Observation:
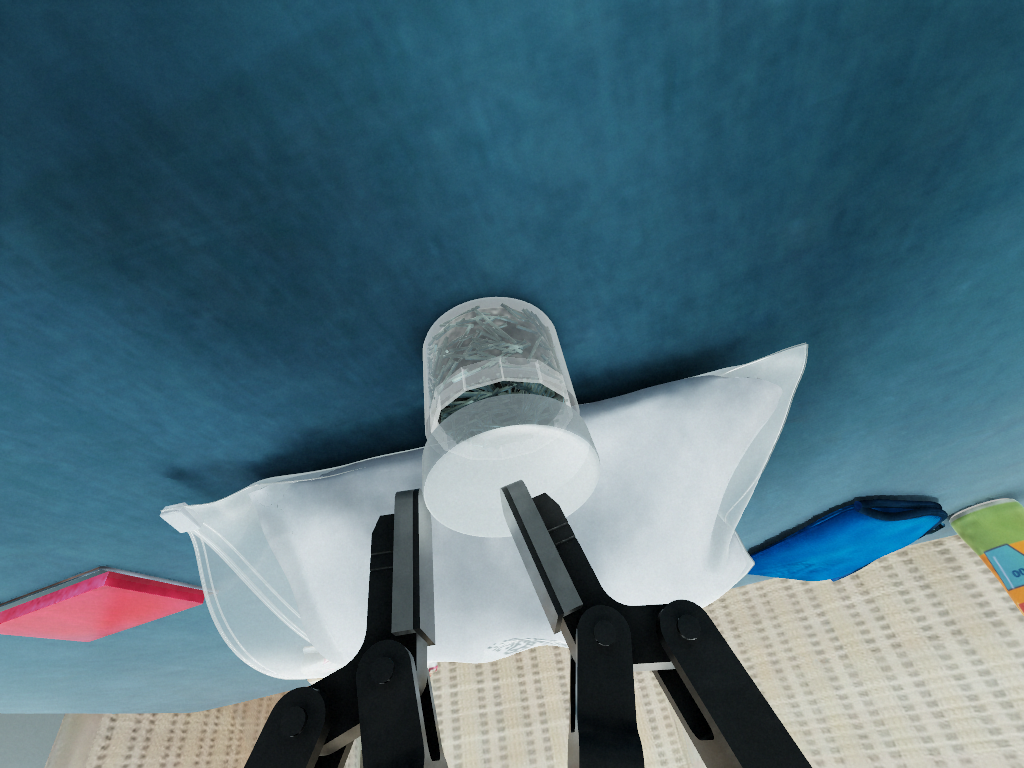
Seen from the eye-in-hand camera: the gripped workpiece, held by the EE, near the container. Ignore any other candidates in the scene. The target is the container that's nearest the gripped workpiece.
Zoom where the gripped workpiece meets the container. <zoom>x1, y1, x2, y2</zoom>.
<zoom>380, 270, 670, 560</zoom>
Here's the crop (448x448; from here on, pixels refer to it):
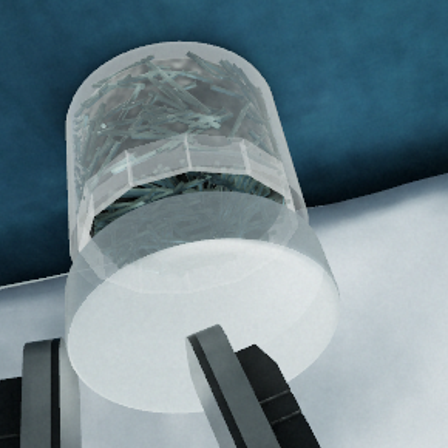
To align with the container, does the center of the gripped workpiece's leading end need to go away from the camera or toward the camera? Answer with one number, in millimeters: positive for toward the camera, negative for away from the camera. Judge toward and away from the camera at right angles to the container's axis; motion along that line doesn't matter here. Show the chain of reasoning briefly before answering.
Leading end at (197, 289), container at (190, 237)
Gap along the axis ≈ 11.8 mm
Pushed straight on, it lands at (190, 242)
Its miss has a component of 4.7 px away from the camera
Scale that way ≈ 2.56 px/mm
Offset = 4.7 / 2.56 = 1.8 mm
So: 1.8
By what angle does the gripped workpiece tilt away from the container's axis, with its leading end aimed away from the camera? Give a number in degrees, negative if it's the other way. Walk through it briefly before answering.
Leading end at (197, 289)
10 mm back along its center line: (205, 328)
If it were straight, that would be at (204, 333)
The difference has a component of 4.1 px toward the camera
At about 2.29 px/mm, that's 4.1 / 2.29 = 1.8 mm
Its tail end leans asin(1.8 / 10) = 10° that way, so its leading end points away from the camera
So: 10
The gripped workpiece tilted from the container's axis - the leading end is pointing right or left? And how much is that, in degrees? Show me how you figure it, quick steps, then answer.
Leading end at (197, 289)
10 mm back along its center line: (205, 328)
If it were straight, that would be at (204, 333)
The difference has a component of 1.5 px right
At about 5.07 px/mm, that's 1.5 / 5.07 = 0.3 mm
Its tail end leans asin(0.3 / 10) = 2° that way, so its leading end points left
So: left, 2 degrees
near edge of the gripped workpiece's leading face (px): (181, 194)
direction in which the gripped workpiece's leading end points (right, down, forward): [-0.16, -0.64, 0.75]
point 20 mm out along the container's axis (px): (204, 320)
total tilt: 11 degrees
